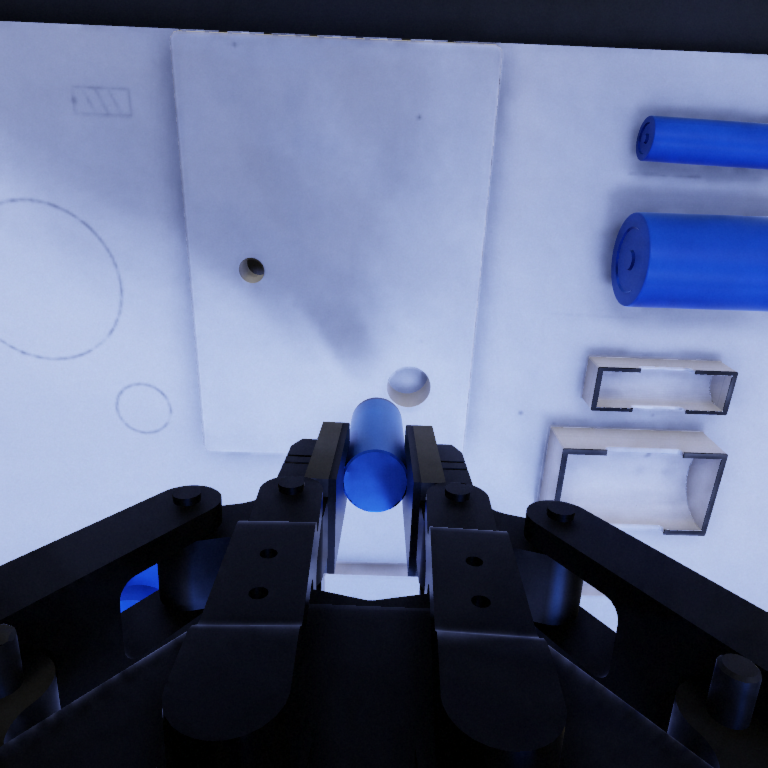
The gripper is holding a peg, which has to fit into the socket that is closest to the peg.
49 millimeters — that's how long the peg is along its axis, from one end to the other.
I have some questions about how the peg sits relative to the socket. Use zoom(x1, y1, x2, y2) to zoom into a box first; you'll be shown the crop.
zoom(270, 320, 530, 580)
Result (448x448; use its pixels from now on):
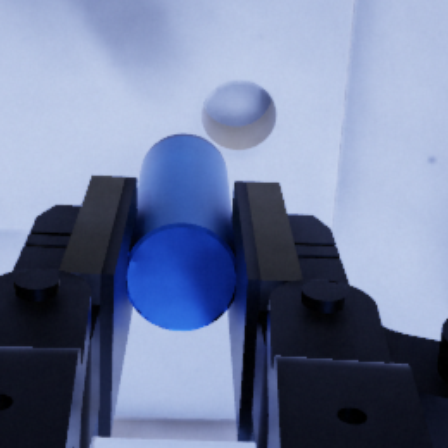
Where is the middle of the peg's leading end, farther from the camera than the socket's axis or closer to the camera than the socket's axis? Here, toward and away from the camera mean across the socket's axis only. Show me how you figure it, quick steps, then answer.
Leading end at (183, 174), socket at (238, 116)
Gap along the axis ≈ 43.7 mm
Pushed straight in, it lands at (185, 90)
Its miss has a component of 27.9 px closer to the camera
Scale that way ≈ 4.13 px/mm
Offset = 27.9 / 4.13 = 6.8 mm
Answer: Closer
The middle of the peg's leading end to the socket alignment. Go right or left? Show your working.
Leading end at (183, 174), socket at (238, 116)
Gap along the axis ≈ 43.7 mm
Pushed straight in, it lands at (185, 90)
Its miss has a component of 51.9 px left
Scale that way ≈ 4.45 px/mm
Offset = 51.9 / 4.45 = 11.7 mm
Answer: Right
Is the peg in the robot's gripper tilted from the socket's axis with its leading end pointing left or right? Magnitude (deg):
0 deg
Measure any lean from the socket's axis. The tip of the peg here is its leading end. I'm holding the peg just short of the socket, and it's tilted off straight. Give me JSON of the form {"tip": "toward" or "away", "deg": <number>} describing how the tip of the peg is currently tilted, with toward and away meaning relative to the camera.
{"tip": "away", "deg": 8}
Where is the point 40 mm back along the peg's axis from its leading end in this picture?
(181, 255)
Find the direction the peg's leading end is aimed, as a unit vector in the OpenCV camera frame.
[0.00, -0.24, 0.97]
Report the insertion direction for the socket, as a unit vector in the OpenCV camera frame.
[0.00, -0.37, 0.93]
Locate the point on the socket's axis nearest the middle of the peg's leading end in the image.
(248, 204)
